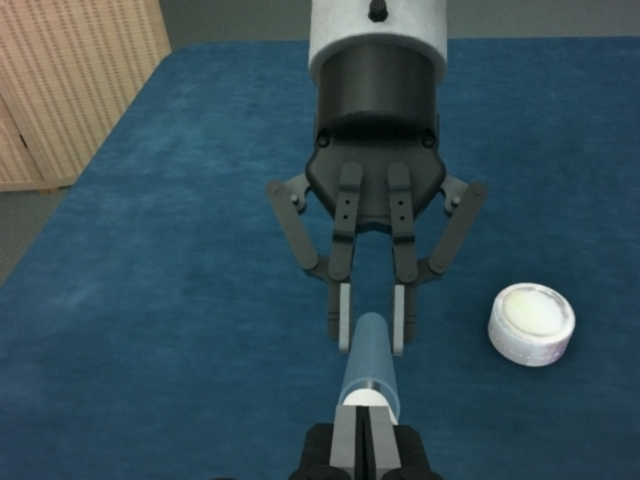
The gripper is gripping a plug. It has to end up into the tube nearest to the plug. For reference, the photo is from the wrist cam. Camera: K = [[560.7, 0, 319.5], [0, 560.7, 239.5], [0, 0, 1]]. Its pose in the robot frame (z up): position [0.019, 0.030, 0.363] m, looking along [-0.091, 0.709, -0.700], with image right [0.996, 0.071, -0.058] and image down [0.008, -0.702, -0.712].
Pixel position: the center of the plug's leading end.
(365, 411)
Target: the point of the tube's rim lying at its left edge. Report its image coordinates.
(341, 407)
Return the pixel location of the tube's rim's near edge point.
(369, 381)
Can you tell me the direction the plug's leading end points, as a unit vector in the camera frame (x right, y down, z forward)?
[0.08, -0.07, 0.99]
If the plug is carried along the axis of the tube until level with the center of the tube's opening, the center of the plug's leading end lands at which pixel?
(366, 399)
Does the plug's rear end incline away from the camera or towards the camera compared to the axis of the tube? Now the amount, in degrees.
away, 5 deg
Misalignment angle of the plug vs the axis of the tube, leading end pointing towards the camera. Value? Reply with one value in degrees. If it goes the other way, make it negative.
5
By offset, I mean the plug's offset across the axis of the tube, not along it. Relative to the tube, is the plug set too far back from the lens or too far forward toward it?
Too far forward toward the lens, 3 mm.
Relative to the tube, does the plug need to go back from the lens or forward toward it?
Back from the lens, 3 mm.
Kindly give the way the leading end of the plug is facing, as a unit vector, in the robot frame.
[-0.01, 0.76, -0.65]
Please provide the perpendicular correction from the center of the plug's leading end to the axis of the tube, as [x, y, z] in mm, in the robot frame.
[0.9, -2.2, -2.2]
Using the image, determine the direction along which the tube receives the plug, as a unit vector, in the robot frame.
[0.00, 0.70, -0.72]
